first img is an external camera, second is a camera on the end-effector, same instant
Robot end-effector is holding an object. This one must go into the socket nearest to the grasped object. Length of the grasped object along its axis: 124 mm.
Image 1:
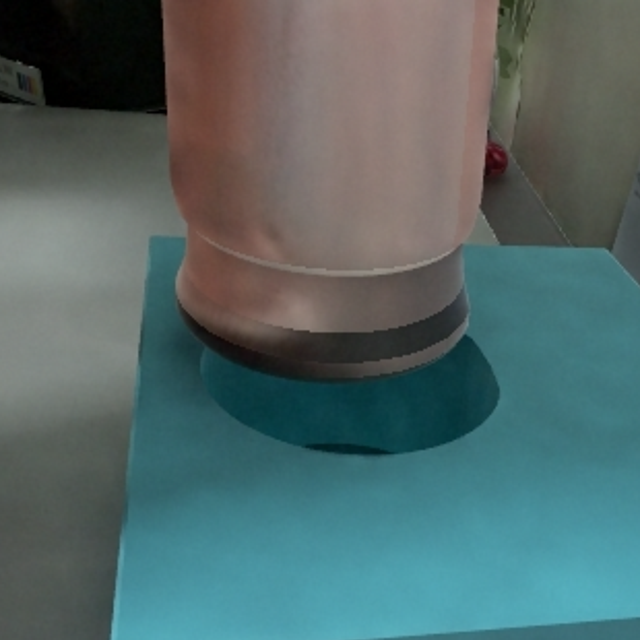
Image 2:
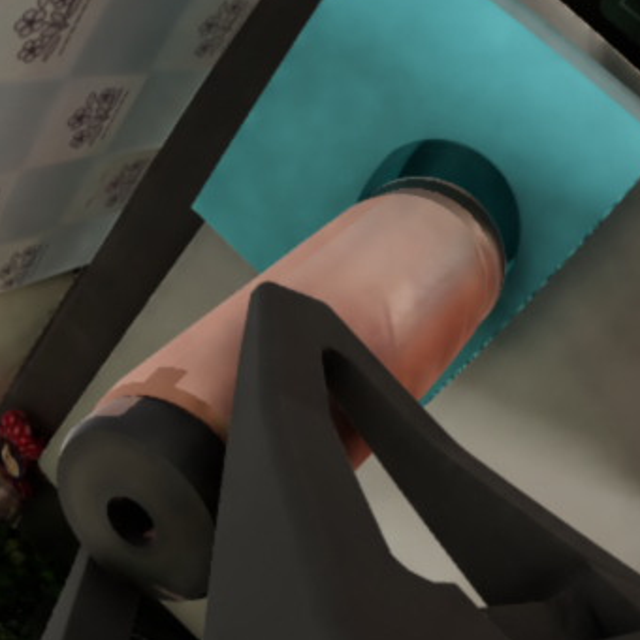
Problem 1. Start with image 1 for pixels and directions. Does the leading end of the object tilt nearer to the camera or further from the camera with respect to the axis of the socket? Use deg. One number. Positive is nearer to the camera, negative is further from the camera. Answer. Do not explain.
-1
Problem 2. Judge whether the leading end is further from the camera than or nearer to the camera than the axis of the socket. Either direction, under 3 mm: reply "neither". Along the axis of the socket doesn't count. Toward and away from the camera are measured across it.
further
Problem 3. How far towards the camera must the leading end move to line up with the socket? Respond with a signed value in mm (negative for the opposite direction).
6.3
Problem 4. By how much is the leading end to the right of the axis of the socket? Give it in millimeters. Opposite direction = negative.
-5.0
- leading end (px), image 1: [325, 309]
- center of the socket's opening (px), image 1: [353, 366]
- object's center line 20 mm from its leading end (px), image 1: [329, 185]
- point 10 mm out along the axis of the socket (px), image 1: [357, 309]
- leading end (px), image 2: [423, 260]
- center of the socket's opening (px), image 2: [434, 226]
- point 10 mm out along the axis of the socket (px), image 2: [423, 236]
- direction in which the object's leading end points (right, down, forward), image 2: [0.43, -0.17, 0.88]
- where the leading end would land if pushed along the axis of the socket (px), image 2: [430, 253]
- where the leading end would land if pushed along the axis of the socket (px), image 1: [324, 345]
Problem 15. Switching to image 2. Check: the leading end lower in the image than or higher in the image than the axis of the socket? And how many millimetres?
8.0 mm lower
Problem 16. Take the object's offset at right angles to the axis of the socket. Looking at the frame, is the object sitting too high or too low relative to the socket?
Too low
